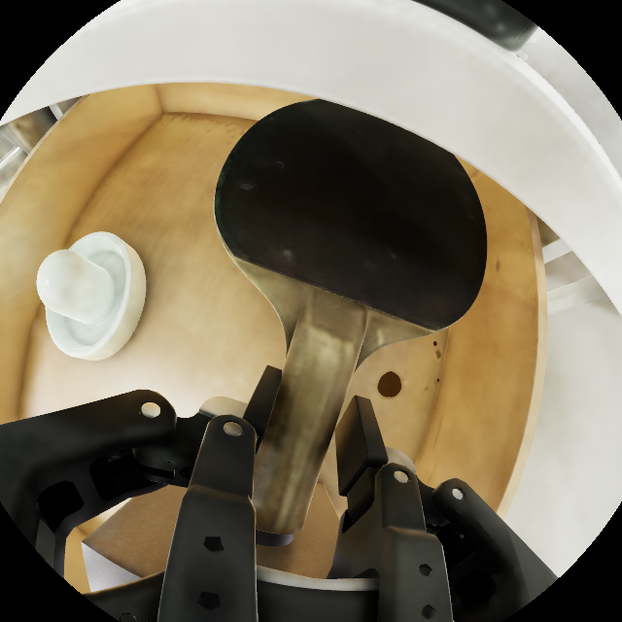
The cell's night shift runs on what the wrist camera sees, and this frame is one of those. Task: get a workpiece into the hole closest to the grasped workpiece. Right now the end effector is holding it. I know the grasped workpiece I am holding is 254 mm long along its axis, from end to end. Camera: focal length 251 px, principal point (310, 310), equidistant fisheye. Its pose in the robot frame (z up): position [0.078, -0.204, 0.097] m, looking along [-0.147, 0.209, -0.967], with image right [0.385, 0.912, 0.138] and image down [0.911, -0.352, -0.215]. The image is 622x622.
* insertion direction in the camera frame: [-0.28, 0.93, -0.25]
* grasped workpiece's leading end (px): (264, 516)
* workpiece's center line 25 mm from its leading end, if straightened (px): (279, 470)
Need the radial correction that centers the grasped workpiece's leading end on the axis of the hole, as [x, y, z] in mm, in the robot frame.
[-1.5, -1.8, -2.7]
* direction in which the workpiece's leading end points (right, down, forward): [-0.32, 0.92, -0.24]
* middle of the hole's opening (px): (255, 524)
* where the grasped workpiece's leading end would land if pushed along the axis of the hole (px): (260, 529)
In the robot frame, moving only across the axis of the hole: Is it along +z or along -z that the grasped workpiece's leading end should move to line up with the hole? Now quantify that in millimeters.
2.7 mm -z
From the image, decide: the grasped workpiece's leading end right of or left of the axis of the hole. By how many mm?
2.6 mm right
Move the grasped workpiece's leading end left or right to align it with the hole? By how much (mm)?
2.6 mm left
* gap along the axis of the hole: 8.2 mm
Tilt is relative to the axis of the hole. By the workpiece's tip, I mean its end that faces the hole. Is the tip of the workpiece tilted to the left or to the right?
The tip is tilted to the left.
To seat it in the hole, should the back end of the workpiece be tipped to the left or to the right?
left
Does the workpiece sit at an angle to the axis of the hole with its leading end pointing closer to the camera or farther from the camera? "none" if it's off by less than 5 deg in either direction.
none
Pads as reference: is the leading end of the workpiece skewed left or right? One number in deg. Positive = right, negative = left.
1
